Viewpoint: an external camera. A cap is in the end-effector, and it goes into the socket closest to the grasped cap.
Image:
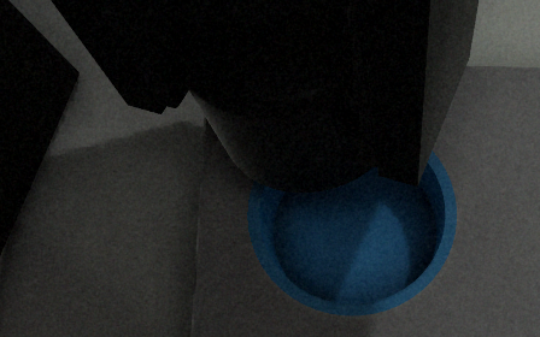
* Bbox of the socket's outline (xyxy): [259, 125, 445, 303]
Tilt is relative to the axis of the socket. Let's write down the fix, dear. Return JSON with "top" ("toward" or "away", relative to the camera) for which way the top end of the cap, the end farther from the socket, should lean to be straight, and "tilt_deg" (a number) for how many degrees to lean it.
{"top": "toward", "tilt_deg": 11}
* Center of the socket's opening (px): [353, 212]
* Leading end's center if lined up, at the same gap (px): [351, 200]
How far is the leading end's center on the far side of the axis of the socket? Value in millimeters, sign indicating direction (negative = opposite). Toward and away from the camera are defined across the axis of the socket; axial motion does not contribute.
18
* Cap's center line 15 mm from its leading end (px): [292, 54]
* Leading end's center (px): [311, 115]
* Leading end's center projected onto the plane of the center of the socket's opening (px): [315, 132]
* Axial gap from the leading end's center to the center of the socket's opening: 7 mm
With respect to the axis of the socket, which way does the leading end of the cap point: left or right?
Right
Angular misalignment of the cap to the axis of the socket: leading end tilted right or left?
Right
